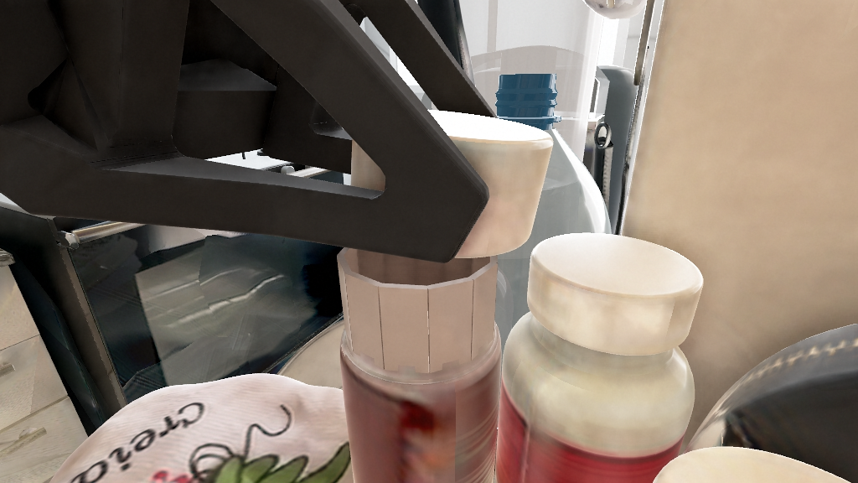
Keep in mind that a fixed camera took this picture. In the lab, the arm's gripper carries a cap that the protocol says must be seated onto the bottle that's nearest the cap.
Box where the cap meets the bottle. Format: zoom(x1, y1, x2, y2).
zoom(270, 80, 620, 430)
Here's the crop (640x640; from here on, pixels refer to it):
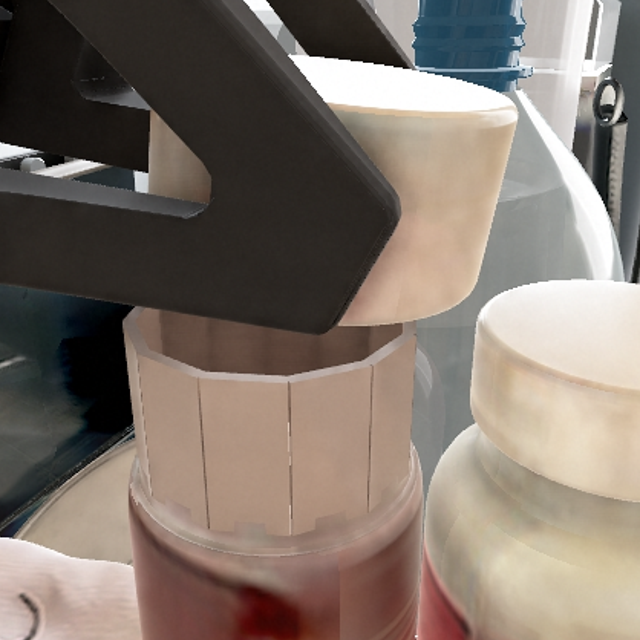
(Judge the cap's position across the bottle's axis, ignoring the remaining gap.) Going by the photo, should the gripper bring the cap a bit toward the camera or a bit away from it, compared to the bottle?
A bit toward the camera, 6 mm.
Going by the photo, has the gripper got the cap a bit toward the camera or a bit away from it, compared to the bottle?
A bit away from the camera, 6 mm.
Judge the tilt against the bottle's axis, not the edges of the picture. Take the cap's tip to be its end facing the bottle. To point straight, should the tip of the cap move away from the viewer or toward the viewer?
toward
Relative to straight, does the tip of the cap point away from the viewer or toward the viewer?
away
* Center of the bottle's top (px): [271, 312]
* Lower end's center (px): [310, 257]
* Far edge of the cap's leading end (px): [307, 209]
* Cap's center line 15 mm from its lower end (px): [327, 135]
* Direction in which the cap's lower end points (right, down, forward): [-0.11, 0.91, 0.41]
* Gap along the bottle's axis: 5 mm
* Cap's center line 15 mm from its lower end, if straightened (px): [310, 133]
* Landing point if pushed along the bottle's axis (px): [310, 292]
